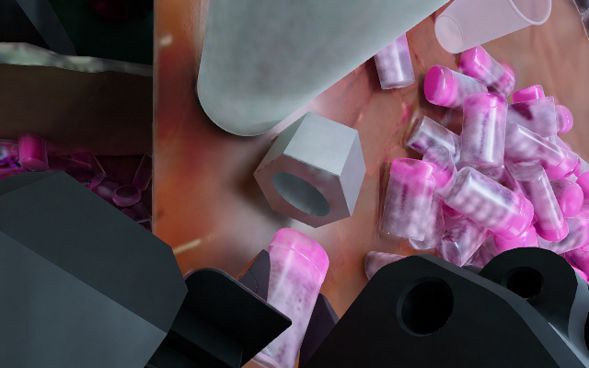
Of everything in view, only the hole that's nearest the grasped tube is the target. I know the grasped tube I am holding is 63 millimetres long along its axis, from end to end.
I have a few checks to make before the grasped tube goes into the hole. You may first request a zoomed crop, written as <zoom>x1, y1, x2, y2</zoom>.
<zoom>190, 38, 520, 368</zoom>
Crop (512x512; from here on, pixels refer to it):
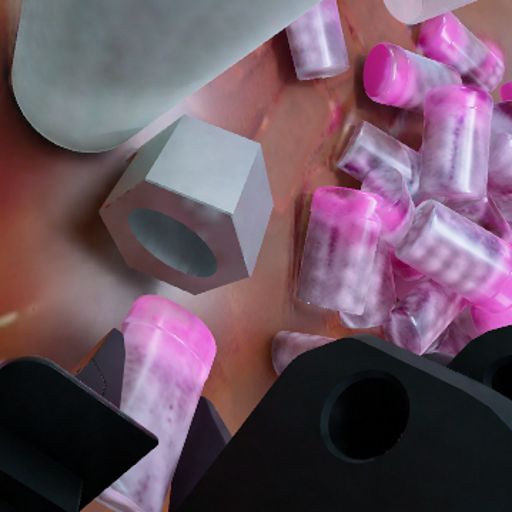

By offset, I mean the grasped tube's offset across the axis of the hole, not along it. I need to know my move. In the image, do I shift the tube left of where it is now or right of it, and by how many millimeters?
Left of it, 13.4 mm

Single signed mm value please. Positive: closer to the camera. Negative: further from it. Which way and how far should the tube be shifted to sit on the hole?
15.9

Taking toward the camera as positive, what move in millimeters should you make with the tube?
15.9 mm

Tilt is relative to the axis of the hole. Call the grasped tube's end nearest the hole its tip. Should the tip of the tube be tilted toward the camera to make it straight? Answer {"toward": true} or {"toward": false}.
{"toward": true}
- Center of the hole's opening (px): (172, 244)
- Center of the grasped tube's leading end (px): (178, 319)
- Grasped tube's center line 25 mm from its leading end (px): (154, 377)
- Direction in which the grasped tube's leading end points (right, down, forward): [0.35, -0.65, 0.67]
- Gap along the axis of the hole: 19.3 mm
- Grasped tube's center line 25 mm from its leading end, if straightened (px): (153, 379)
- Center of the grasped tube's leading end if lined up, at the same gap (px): (153, 284)
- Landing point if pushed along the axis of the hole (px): (194, 280)
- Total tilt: 4°
